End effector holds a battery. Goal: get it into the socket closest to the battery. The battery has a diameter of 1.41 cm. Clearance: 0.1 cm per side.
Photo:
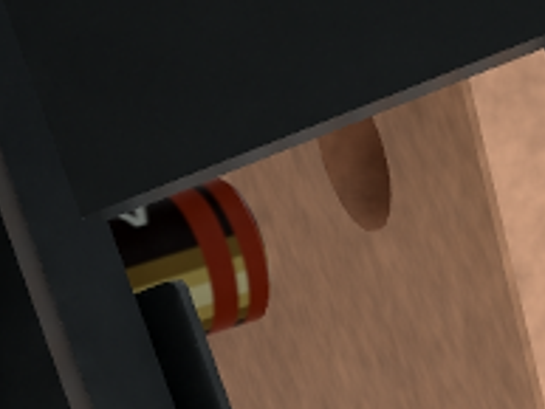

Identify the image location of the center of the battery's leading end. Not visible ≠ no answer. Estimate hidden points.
(243, 246)
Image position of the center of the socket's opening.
(352, 152)
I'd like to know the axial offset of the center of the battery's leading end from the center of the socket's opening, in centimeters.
1.48 cm
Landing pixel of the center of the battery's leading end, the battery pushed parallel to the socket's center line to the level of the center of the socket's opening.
(381, 203)
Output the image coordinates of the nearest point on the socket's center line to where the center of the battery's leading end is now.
(214, 194)
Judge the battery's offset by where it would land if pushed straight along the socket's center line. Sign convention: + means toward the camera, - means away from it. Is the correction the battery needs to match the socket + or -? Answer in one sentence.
The correction is -.
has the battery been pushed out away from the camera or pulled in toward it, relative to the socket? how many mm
pulled in toward the camera, 3.3 mm
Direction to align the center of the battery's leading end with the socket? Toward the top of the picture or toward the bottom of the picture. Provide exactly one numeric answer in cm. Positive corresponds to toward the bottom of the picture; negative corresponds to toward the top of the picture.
-0.55
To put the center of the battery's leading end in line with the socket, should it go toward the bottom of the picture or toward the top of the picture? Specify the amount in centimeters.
Up, 0.55 cm
